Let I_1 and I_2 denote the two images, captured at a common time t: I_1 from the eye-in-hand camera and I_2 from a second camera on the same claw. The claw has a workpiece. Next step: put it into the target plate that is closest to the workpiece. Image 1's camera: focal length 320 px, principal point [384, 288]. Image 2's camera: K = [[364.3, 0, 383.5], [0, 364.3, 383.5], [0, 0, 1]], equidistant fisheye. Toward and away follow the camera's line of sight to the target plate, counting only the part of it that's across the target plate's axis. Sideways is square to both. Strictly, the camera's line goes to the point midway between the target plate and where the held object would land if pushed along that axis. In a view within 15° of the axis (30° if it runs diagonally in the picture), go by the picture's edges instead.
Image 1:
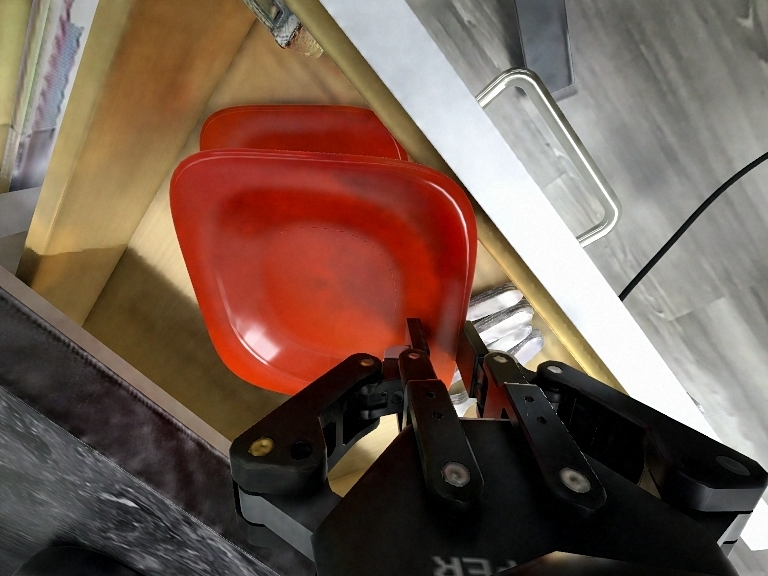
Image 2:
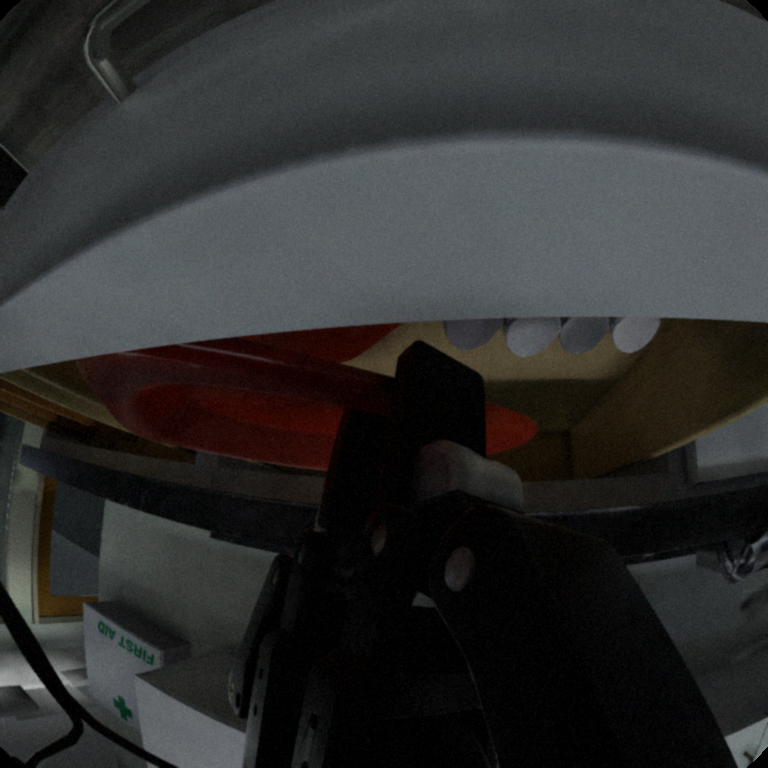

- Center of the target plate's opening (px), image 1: [303, 225]
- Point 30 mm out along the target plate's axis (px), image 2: [258, 347]
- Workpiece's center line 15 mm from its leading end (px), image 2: [289, 443]
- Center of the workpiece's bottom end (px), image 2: [293, 407]
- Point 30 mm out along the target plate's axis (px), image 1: [284, 239]
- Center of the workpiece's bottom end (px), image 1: [327, 293]
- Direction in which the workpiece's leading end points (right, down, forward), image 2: [0.04, -0.94, 0.35]
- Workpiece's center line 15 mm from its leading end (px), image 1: [317, 308]

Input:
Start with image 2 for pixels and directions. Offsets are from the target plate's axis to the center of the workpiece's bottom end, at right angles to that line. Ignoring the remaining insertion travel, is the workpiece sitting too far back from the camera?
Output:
No.

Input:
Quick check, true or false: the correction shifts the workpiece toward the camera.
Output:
False
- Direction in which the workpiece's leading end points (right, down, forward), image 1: [0.20, -0.50, 0.84]

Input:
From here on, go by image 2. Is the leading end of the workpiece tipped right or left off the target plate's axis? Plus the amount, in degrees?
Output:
Left, 1°
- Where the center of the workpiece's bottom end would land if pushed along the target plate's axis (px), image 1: [362, 247]
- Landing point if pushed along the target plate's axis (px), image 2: [318, 265]
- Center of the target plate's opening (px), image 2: [269, 301]

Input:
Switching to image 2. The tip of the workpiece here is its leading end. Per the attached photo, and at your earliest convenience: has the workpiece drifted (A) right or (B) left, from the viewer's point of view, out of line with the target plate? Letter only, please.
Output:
A

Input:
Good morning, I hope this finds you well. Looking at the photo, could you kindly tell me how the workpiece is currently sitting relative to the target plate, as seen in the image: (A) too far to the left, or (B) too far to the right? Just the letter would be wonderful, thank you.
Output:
B

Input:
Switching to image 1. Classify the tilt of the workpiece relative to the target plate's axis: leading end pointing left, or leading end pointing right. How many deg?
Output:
Left, 1°

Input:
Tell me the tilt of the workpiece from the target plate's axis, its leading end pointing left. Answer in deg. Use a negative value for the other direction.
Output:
1

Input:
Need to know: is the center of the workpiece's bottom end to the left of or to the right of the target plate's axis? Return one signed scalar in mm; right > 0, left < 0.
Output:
46

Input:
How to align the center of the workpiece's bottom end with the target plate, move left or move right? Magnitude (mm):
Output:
Left, 46 mm
